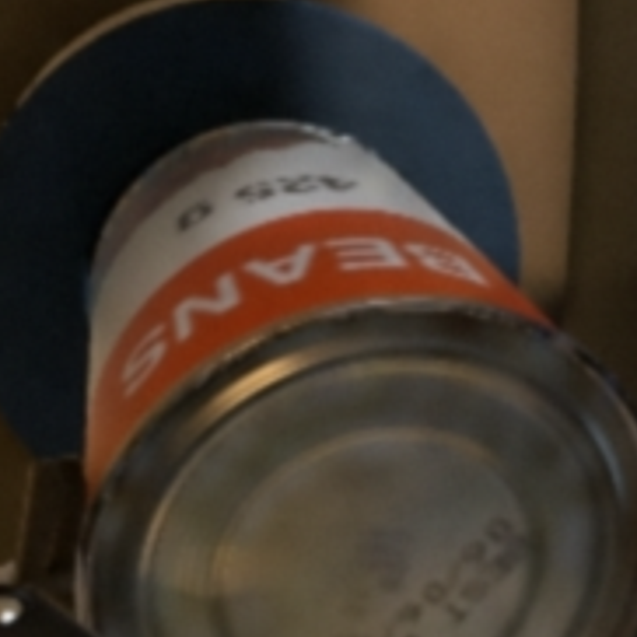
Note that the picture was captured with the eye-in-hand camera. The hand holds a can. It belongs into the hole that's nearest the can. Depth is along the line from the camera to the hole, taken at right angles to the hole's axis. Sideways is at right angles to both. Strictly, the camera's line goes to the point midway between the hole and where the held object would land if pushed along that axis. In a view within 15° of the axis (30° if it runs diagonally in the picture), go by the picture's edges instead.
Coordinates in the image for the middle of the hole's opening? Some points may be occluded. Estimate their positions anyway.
(247, 285)
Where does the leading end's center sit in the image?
(270, 298)
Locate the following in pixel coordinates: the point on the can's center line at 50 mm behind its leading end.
(308, 393)
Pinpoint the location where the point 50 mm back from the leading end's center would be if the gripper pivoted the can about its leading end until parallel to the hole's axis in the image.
(308, 385)
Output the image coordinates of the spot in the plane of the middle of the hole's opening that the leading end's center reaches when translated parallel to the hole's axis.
(254, 263)
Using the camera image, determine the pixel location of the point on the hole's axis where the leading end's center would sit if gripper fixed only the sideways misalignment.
(262, 322)
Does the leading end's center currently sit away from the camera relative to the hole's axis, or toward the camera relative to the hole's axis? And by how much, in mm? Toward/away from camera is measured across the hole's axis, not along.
Toward, 4 mm
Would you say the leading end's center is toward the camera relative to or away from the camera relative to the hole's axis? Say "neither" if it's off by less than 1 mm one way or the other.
Toward
